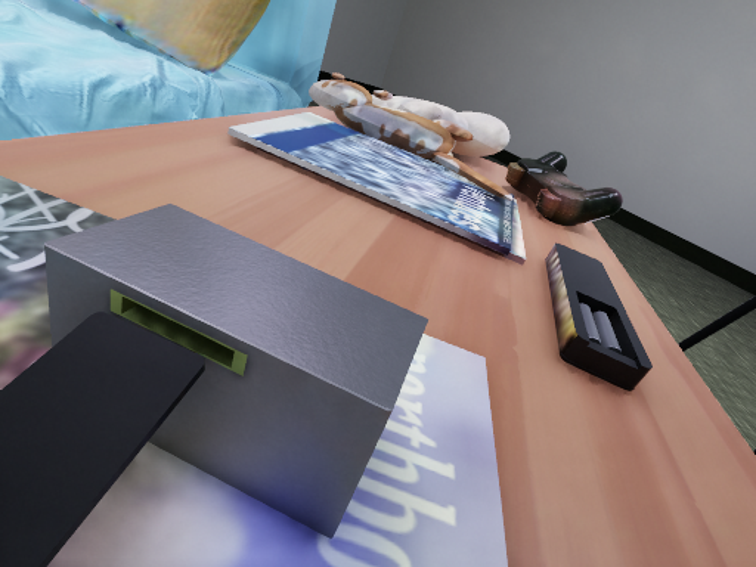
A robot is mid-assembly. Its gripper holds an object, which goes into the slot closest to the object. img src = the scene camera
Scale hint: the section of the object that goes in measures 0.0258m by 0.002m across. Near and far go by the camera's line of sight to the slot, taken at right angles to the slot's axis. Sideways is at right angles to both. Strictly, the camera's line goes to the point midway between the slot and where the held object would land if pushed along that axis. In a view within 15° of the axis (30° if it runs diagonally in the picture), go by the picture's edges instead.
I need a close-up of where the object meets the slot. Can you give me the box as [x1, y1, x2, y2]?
[0, 140, 370, 510]
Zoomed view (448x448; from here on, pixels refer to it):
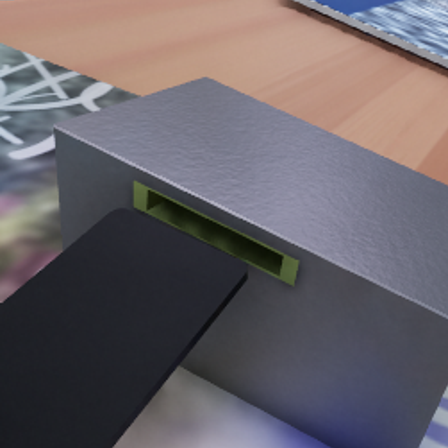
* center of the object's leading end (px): (185, 237)
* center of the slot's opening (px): (213, 232)
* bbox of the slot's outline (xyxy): [146, 189, 283, 276]
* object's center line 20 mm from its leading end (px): (83, 340)
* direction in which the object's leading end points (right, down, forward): [0.33, -0.62, 0.71]
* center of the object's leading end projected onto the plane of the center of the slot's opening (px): (216, 216)
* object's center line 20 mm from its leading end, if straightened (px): (70, 313)
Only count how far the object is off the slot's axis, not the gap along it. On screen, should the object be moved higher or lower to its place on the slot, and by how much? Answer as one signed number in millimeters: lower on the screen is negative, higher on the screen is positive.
-2.0 mm
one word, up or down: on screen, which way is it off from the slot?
up
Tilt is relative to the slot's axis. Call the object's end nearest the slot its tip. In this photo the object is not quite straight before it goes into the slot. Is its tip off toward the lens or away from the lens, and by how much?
Toward the lens, 12°
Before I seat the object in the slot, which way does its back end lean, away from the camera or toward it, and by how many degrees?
Away from the camera, by 12 degrees.
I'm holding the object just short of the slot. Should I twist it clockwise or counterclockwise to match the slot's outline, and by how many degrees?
Clockwise, 2 degrees.
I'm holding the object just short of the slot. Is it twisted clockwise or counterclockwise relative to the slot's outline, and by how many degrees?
Counterclockwise, 2 degrees.
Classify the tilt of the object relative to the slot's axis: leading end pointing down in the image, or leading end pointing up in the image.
up
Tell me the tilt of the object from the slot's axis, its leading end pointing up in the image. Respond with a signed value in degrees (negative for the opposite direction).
11
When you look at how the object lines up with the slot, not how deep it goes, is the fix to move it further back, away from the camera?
Yes
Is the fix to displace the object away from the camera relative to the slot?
Yes
